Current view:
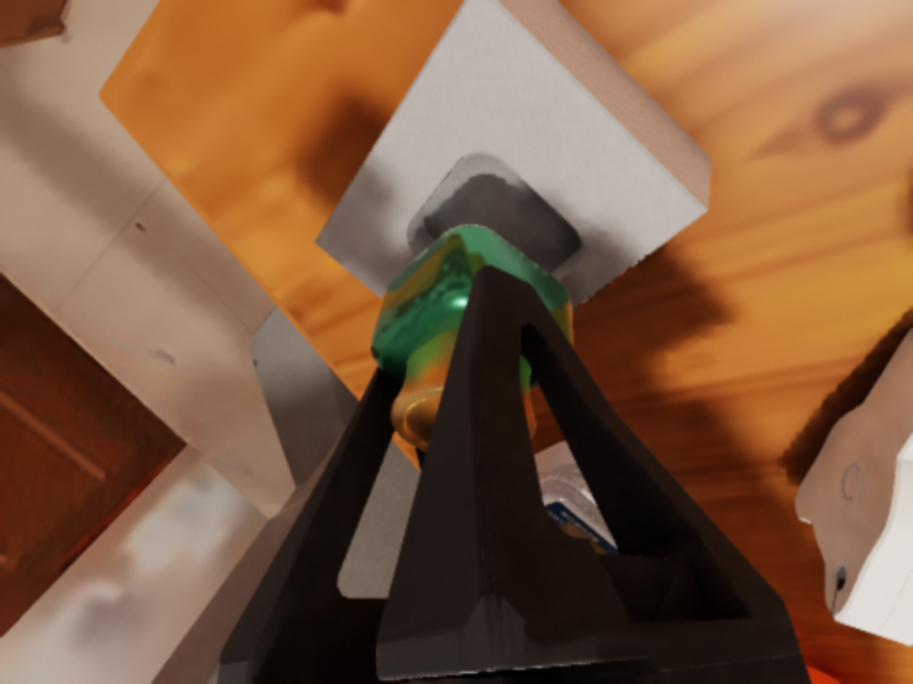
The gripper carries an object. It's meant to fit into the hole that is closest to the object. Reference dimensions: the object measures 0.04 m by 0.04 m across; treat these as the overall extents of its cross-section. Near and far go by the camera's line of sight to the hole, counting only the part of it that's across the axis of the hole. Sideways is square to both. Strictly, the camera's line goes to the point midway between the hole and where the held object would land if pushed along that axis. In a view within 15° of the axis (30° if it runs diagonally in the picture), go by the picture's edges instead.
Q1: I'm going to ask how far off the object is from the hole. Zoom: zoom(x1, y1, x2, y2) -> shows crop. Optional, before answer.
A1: zoom(270, 0, 680, 410)
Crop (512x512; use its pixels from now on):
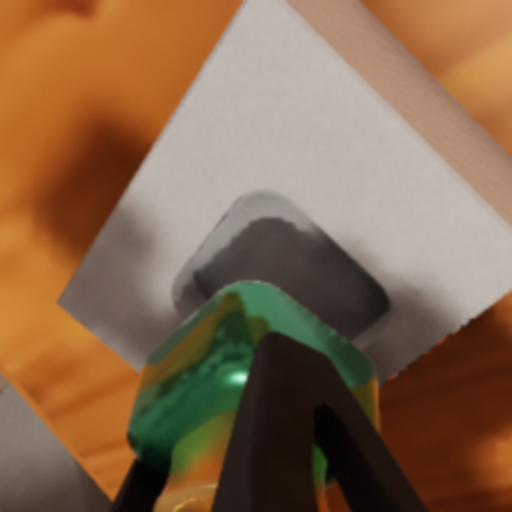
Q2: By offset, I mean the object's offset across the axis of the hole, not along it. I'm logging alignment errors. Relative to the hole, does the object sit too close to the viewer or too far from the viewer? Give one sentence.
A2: It sits too far from the viewer.
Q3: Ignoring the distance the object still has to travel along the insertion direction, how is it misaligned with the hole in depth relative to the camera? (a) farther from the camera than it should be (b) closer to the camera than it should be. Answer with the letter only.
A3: a
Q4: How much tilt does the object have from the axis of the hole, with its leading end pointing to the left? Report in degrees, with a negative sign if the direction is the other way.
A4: 18.4
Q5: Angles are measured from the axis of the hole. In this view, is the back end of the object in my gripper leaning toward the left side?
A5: No
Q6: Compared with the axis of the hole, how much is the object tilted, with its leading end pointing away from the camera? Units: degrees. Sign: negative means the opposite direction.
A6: -3.5
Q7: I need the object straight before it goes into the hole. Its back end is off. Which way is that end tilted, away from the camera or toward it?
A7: Away from the camera.
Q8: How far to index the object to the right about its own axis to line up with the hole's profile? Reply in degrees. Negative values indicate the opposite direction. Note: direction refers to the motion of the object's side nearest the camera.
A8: -6.2
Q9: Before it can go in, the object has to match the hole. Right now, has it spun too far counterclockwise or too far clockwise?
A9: clockwise
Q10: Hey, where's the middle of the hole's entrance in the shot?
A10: (274, 304)
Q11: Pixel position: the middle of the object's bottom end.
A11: (257, 367)
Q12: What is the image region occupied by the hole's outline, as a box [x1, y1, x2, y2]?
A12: [158, 170, 409, 411]
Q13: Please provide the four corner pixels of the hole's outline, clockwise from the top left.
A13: (259, 170), (409, 311), (287, 411), (158, 299)
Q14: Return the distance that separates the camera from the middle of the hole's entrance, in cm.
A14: 15.3 cm
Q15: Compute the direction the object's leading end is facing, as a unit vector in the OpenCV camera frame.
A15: [0.10, -0.78, 0.62]
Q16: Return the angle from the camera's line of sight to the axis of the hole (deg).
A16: 34.1°
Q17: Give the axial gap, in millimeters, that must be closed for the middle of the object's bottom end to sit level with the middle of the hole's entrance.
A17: 14 mm
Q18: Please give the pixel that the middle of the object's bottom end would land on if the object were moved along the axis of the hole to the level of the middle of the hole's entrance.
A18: (279, 332)
